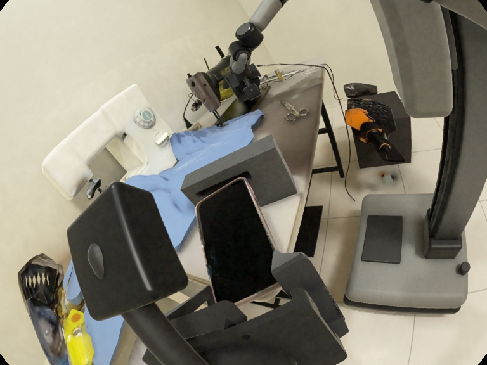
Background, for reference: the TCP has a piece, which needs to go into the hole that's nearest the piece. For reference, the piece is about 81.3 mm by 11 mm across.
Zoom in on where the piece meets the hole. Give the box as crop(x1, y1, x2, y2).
crop(100, 125, 340, 365)
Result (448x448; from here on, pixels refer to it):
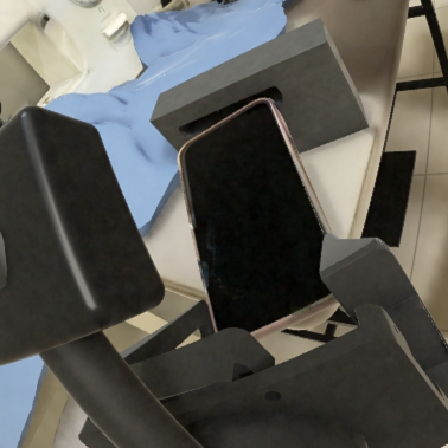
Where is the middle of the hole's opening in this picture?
(228, 115)
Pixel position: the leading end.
(223, 124)
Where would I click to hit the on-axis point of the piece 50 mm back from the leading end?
(238, 175)
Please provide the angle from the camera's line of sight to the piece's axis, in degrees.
41.1°
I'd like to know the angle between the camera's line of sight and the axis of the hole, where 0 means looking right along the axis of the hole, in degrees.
40.2°
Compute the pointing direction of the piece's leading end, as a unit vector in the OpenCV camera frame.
[-0.26, -0.60, 0.76]
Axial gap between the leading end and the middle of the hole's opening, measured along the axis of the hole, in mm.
10 mm
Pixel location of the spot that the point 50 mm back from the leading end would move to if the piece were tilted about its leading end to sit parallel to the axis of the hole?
(216, 177)
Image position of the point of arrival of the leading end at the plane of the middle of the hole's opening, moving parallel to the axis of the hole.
(225, 115)
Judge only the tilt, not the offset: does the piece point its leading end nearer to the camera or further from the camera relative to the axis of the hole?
further
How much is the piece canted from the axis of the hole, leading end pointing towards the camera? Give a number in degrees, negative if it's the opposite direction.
-3.0
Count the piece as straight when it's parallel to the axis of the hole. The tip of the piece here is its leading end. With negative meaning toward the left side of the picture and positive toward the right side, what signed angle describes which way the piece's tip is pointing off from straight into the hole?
-15.5°
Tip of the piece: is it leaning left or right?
Left.
